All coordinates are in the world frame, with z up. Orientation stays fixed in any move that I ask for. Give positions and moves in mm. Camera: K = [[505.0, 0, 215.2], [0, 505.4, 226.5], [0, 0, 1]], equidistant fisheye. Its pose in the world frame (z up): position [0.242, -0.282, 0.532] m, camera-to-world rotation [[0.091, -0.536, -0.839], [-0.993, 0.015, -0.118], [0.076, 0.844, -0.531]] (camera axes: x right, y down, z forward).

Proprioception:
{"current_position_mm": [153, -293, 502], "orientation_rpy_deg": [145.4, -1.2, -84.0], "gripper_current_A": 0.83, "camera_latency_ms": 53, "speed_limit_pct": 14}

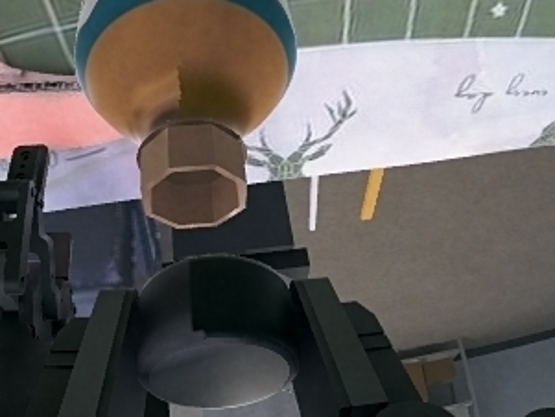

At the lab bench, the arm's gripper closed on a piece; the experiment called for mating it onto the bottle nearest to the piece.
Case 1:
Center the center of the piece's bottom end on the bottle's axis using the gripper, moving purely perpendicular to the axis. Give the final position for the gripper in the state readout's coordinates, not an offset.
[153, -290, 502]
